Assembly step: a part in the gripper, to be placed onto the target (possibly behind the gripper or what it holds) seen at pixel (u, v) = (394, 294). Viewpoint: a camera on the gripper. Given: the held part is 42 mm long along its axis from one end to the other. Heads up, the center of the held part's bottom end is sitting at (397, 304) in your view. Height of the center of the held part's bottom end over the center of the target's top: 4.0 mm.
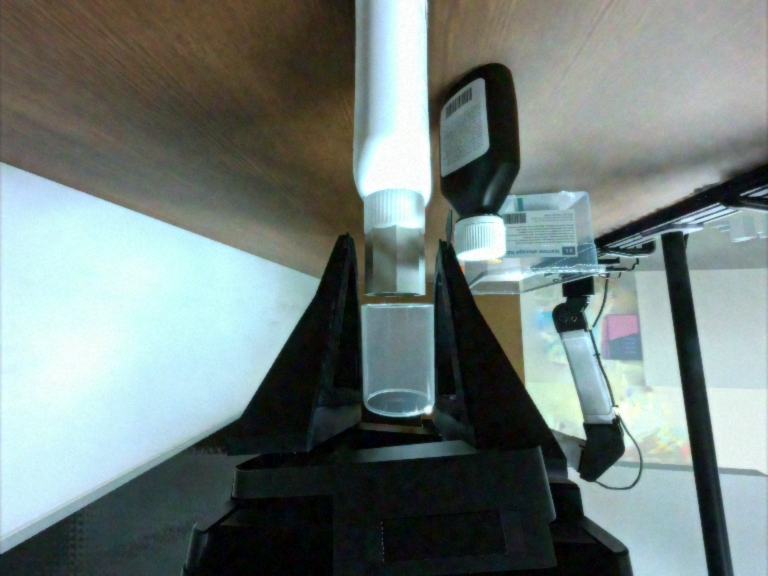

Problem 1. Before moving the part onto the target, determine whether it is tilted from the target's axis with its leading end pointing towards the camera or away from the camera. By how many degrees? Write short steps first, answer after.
If it were straight, the part would be seen about 88° from end-on
It's seen about 92° from end-on
Its back end leans 92 - 88 = 4° away from the camera, so its leading end points towards the camera
=> towards, 4 deg
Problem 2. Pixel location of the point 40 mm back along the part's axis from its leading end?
(398, 398)
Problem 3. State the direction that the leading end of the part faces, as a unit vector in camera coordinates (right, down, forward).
[-0.02, -1.00, 0.03]
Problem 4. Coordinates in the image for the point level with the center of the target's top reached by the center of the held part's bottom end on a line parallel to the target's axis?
(397, 294)
